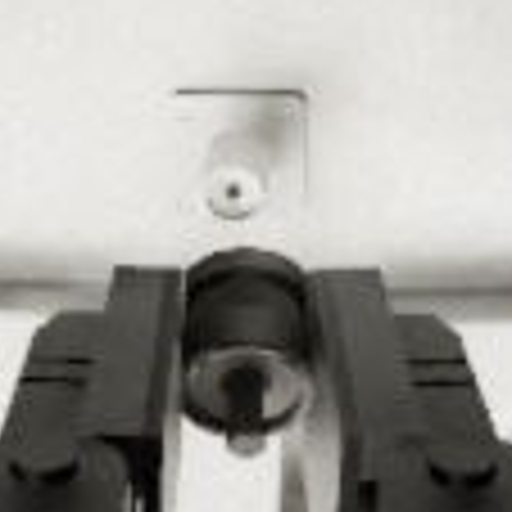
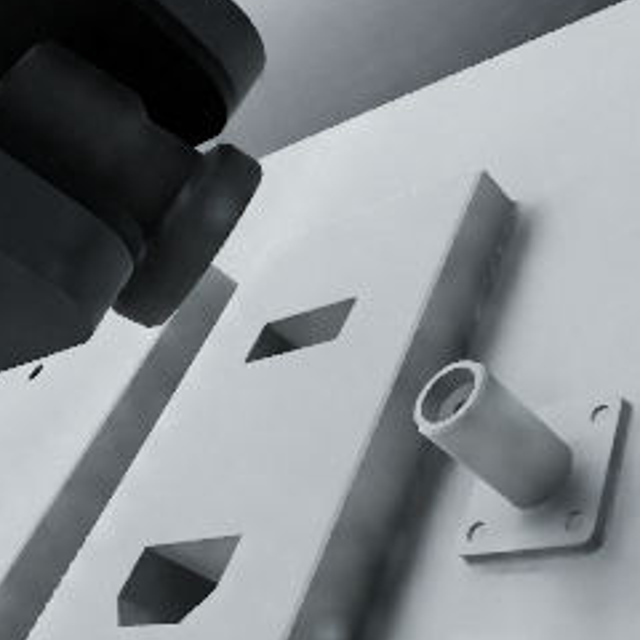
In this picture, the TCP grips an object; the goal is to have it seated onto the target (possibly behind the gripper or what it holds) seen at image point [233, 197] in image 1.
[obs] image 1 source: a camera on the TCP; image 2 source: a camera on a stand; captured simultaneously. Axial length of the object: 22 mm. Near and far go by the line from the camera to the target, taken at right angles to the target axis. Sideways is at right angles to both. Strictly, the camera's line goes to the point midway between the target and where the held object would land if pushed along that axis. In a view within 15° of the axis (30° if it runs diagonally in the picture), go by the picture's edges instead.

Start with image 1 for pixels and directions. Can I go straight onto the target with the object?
No. Swing the object's back end 3° to the left and 16° toward the viewer, pivoting on its leading end. Move the object 2 mm to the left and 3 mm toward the viewer. Then slide it straight on.
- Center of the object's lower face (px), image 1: [244, 298]
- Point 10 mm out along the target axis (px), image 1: [230, 227]
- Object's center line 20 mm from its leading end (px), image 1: [245, 432]
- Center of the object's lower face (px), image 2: [210, 247]
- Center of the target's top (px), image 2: [447, 394]
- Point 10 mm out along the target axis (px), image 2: [372, 330]
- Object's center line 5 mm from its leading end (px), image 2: [142, 208]
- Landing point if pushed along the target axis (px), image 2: [420, 416]
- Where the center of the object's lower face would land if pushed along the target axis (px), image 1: [248, 218]
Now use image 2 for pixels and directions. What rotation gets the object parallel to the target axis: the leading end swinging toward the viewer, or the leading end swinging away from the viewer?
Away
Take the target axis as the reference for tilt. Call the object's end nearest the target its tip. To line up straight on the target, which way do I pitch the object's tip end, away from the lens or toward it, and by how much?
Away from the lens, 12°
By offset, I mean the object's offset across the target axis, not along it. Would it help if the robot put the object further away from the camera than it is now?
No
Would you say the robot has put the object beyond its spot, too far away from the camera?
Yes
